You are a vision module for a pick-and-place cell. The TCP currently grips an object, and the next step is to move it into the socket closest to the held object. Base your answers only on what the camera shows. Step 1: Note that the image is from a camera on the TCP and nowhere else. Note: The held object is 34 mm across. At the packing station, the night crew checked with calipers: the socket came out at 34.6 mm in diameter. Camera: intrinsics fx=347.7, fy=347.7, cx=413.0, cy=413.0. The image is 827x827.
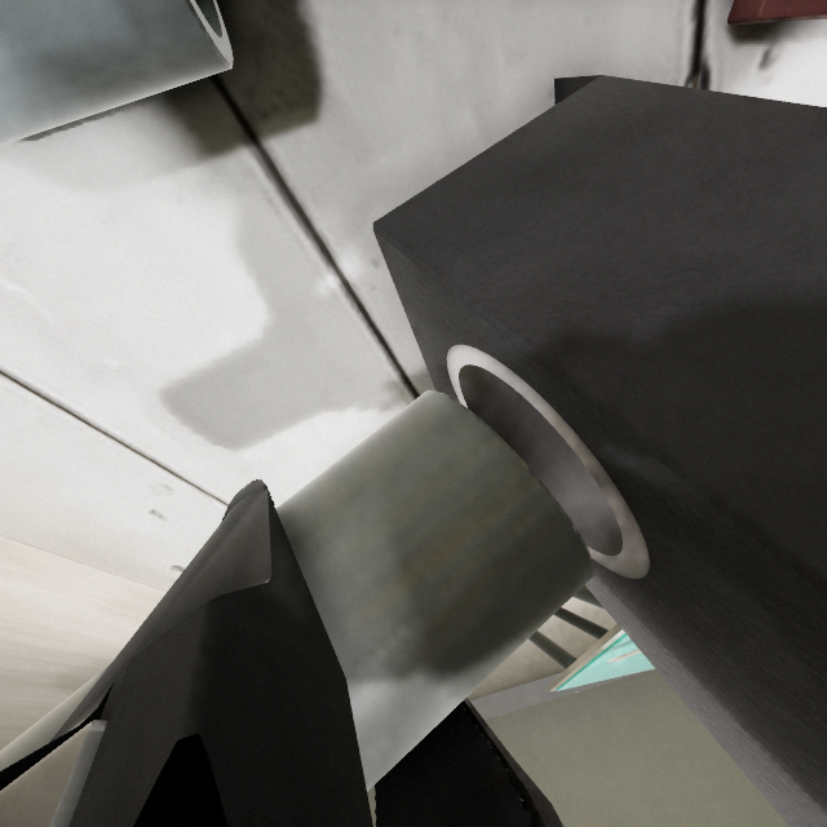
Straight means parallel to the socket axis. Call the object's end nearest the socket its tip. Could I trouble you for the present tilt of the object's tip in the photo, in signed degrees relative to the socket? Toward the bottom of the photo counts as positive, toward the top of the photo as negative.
-4°
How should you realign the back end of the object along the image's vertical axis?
Tilt it up
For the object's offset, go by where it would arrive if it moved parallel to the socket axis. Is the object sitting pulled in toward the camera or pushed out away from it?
Pulled in toward the camera, 1.7 mm.
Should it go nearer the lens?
No
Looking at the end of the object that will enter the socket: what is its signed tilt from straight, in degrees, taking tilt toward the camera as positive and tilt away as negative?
-2°
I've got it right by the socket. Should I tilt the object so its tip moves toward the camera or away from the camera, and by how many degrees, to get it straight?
Tip toward the camera, 2°
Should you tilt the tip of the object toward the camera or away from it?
toward
